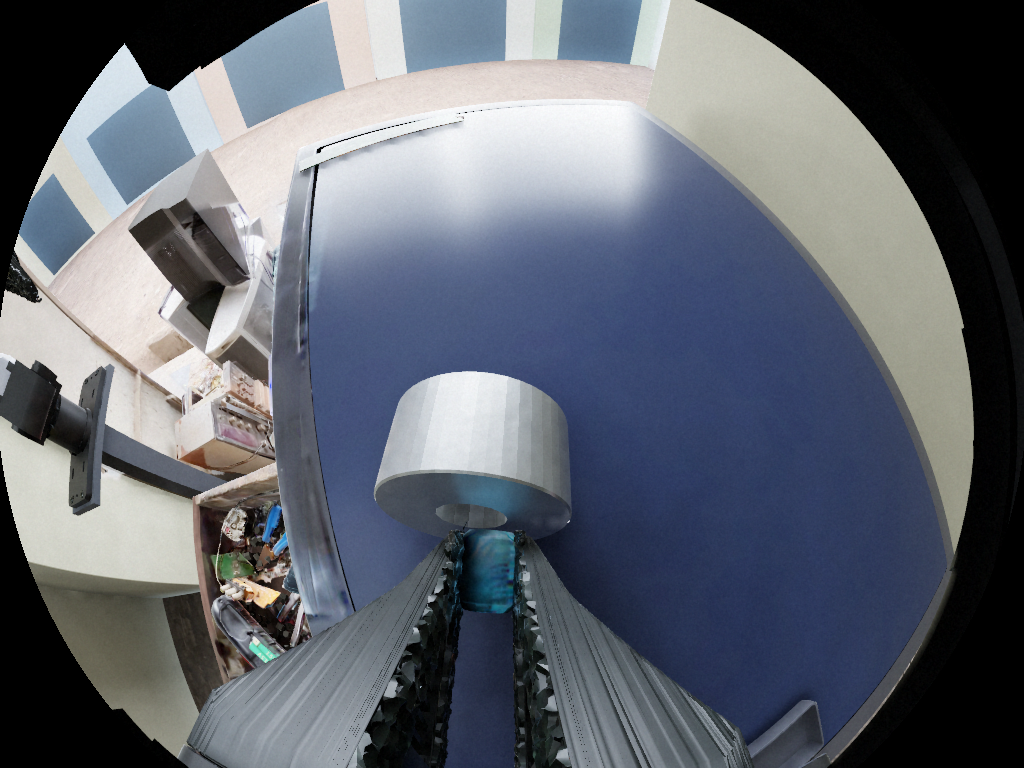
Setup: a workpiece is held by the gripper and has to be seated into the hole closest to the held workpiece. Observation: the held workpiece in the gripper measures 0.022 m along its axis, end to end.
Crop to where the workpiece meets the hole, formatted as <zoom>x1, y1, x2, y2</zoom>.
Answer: <zoom>390, 430, 620, 660</zoom>
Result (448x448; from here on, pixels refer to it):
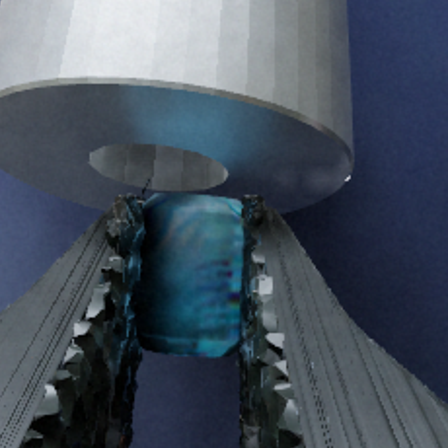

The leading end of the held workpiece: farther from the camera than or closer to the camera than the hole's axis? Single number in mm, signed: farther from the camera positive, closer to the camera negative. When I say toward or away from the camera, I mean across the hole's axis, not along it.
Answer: -3.6

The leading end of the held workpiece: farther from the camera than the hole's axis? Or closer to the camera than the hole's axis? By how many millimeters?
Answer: closer, 3.6 mm

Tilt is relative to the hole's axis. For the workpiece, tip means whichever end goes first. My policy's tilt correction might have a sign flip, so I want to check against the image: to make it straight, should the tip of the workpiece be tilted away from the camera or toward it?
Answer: The tip should be tilted away from the camera.

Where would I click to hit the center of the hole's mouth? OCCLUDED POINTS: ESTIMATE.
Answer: (158, 169)

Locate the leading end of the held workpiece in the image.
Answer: (197, 199)

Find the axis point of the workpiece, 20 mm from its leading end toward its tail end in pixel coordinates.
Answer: (187, 337)

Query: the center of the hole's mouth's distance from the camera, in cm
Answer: 10.5 cm

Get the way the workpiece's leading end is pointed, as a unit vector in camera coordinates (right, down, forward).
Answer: [0.06, -0.87, 0.50]

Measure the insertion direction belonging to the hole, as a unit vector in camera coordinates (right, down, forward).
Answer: [0.05, -0.75, 0.66]

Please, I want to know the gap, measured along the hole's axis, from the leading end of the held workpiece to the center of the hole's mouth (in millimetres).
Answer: 5.2 mm

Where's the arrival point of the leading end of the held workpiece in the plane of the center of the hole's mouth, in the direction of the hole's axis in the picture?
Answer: (200, 165)

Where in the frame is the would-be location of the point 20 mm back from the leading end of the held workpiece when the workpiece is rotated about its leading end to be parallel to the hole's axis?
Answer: (187, 337)
